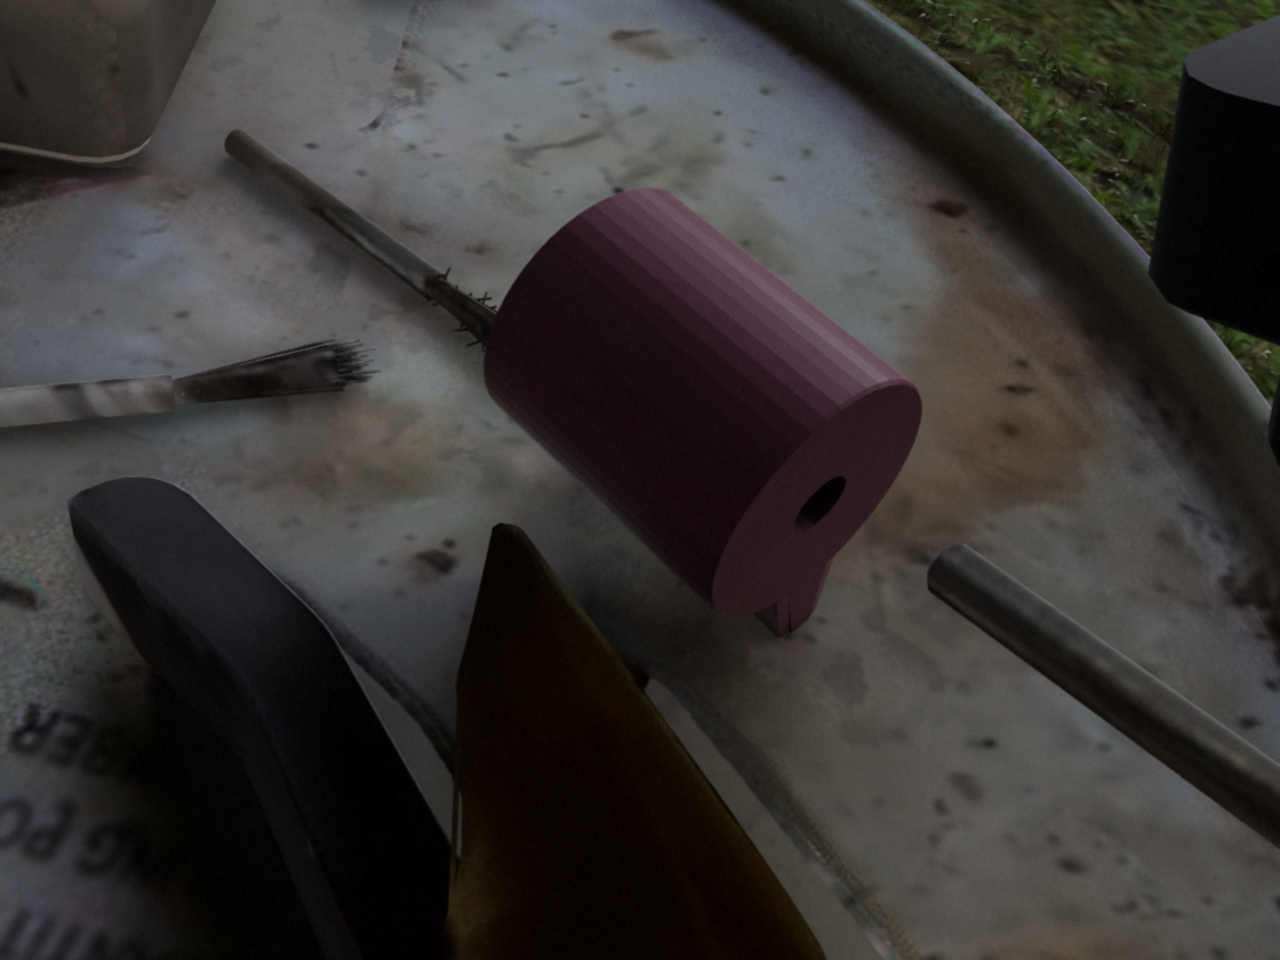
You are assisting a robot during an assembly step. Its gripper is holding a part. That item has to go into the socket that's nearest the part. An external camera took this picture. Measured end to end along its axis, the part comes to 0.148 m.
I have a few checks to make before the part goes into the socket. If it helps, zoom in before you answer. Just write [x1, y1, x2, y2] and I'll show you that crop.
[690, 260, 1180, 750]
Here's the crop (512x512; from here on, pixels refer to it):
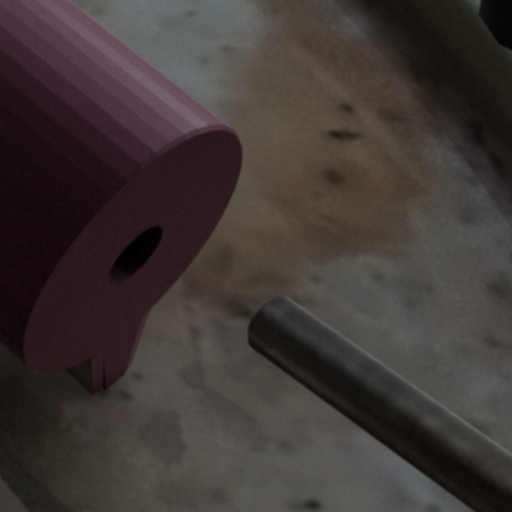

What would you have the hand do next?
Swing the part's back end 3 degrees down in the image and 9 degrees farther from the camera, pivoting on its leading end. Shift the part 4 mm down in the image and 6 mm farther from the camera. Then push it straight in.

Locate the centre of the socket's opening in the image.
[135, 255]

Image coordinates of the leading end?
[261, 316]

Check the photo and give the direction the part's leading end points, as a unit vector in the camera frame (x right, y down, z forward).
[-0.63, -0.54, 0.56]

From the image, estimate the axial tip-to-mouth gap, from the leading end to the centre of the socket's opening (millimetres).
20

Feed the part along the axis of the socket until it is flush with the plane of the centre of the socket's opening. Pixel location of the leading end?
[145, 218]
